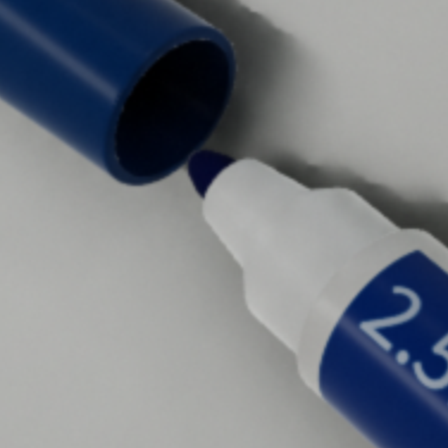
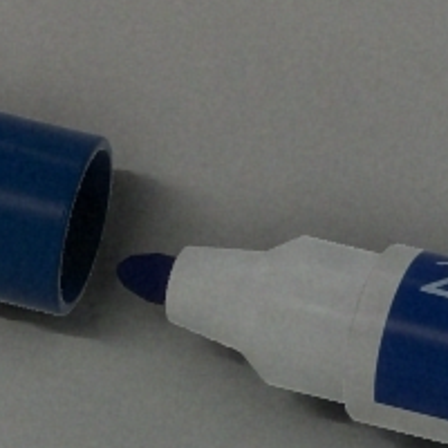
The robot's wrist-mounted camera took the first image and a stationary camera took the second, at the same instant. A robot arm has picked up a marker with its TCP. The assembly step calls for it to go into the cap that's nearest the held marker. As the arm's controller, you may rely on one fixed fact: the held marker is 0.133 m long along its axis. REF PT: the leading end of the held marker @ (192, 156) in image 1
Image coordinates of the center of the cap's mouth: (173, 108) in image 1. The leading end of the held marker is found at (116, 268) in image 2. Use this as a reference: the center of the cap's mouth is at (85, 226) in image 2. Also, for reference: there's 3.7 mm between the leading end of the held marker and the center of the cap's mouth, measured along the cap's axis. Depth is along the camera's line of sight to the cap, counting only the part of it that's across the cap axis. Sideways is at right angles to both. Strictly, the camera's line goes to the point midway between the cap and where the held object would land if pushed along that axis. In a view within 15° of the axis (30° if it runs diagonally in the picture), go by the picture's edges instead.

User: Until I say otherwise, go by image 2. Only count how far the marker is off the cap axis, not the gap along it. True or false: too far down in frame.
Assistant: True
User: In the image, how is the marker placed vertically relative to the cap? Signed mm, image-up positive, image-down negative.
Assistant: -2.9 mm
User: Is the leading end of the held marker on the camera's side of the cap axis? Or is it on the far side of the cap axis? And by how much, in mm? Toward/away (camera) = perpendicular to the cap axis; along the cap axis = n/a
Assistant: 0.6 mm to the camera's side
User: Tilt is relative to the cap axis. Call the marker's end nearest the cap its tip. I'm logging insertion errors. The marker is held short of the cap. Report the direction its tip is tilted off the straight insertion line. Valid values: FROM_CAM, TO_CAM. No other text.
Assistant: FROM_CAM
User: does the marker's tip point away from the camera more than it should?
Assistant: yes
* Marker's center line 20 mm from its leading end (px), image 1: (337, 281)
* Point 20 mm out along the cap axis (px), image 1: (336, 219)
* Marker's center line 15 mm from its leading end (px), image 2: (276, 307)
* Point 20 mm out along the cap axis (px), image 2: (305, 279)
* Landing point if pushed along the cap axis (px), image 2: (76, 258)
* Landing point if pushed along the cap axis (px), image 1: (164, 137)
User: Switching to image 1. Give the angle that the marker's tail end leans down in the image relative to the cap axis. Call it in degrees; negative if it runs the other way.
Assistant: +5
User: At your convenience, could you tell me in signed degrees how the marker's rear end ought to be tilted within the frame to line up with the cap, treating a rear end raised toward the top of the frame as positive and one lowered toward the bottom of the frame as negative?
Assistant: +5°
